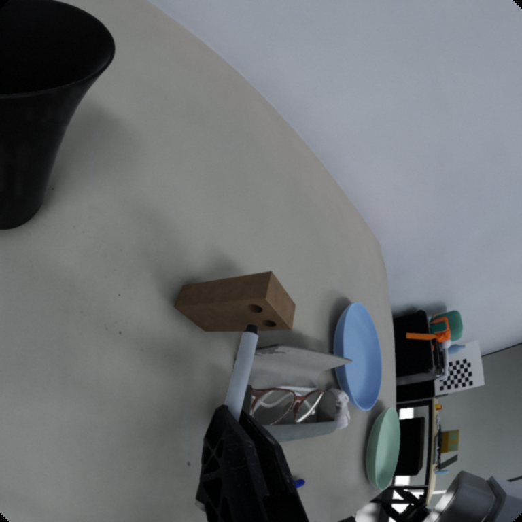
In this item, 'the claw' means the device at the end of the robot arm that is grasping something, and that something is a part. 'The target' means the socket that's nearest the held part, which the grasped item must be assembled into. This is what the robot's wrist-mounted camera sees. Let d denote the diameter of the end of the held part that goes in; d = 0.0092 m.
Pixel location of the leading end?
(252, 326)
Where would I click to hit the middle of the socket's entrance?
(254, 308)
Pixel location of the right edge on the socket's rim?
(262, 310)
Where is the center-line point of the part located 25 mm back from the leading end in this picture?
(243, 365)
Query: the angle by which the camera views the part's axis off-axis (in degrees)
67
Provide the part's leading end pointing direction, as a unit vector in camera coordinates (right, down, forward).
[0.20, -0.77, 0.61]
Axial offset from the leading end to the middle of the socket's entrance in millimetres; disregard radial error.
13.0 mm
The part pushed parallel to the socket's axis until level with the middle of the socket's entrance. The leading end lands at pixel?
(257, 307)
